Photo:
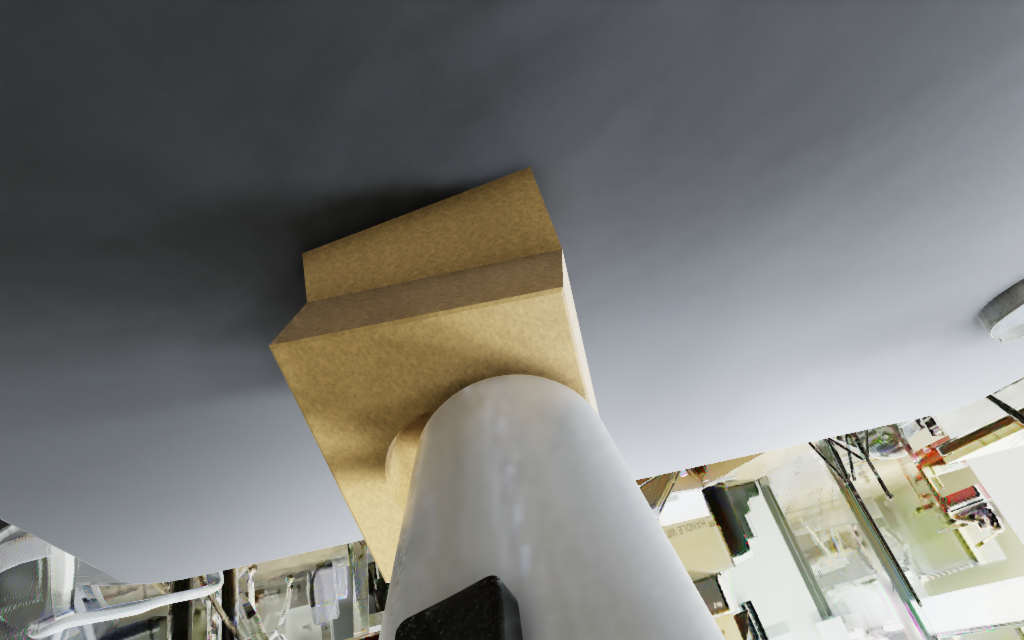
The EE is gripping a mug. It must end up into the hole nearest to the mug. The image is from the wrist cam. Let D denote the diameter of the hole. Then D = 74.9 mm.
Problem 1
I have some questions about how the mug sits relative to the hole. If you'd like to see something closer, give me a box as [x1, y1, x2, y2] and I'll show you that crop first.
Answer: [200, 130, 710, 640]
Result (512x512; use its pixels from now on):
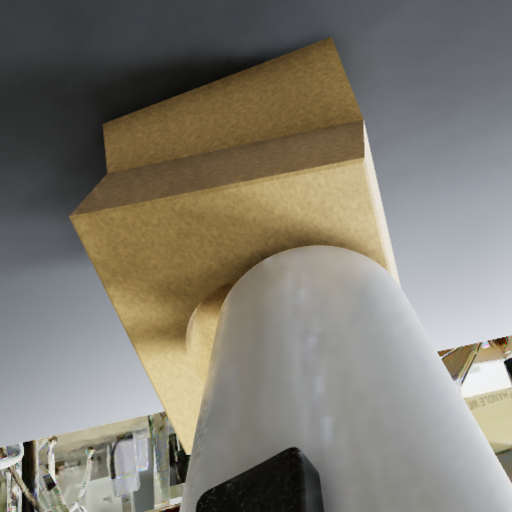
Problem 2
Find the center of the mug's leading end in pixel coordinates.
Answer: (314, 328)
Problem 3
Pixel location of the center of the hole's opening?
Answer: (277, 350)
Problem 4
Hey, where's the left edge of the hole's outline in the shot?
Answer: (185, 338)
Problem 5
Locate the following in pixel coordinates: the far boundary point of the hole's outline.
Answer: (269, 415)
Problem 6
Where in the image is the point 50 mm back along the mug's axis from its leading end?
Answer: (330, 427)
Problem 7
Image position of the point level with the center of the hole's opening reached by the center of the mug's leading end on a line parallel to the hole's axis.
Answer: (315, 313)
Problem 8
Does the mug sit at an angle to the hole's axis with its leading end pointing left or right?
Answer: Left
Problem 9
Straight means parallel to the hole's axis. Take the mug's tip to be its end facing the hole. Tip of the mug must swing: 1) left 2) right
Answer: 2
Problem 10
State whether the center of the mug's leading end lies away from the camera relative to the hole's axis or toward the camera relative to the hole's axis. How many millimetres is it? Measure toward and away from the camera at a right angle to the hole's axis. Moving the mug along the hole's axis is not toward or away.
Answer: Toward, 21.6 mm
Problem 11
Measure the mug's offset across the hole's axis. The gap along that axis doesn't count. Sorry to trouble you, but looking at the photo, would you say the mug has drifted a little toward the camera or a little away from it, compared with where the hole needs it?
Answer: toward
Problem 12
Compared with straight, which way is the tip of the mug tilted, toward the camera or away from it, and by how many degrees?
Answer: Away from the camera, 7°
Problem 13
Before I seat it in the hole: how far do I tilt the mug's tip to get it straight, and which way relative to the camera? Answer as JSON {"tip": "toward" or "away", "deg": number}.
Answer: {"tip": "toward", "deg": 7}
